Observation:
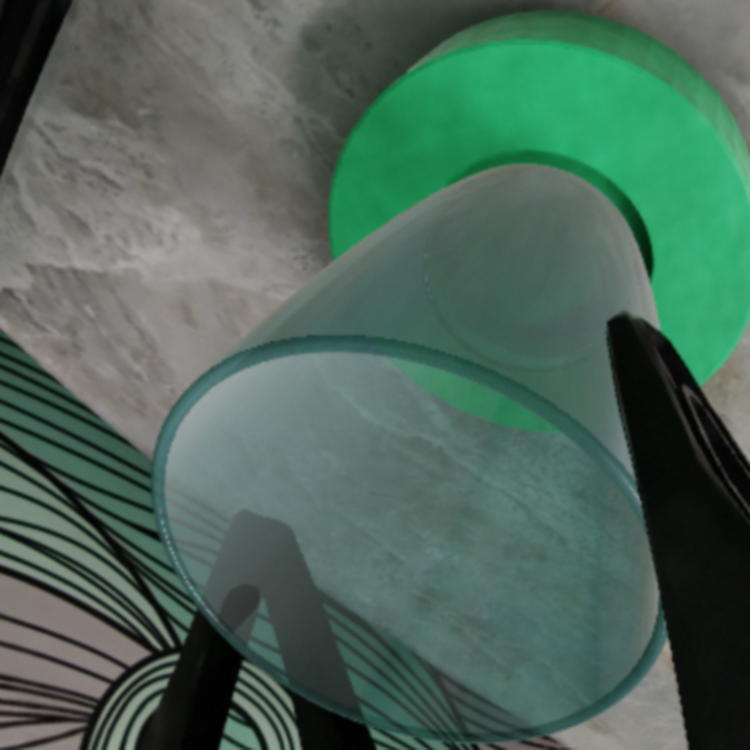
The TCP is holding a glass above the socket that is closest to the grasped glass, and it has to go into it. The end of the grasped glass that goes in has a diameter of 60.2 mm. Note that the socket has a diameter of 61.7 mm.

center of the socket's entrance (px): x=535, y=260
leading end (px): x=530, y=266
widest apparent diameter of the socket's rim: 234 px
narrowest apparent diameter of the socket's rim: 202 px
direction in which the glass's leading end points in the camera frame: [0.22, -0.40, 0.89]
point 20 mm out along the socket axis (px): x=519, y=299
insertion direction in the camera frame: [0.25, -0.48, 0.84]
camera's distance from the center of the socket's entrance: 21.9 cm
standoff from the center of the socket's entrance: 3 mm
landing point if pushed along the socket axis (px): x=533, y=260
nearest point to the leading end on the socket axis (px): x=532, y=266
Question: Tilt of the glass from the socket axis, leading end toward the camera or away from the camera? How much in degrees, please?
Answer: away, 5.8 deg
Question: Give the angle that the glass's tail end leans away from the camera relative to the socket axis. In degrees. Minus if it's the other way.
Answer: -5.8
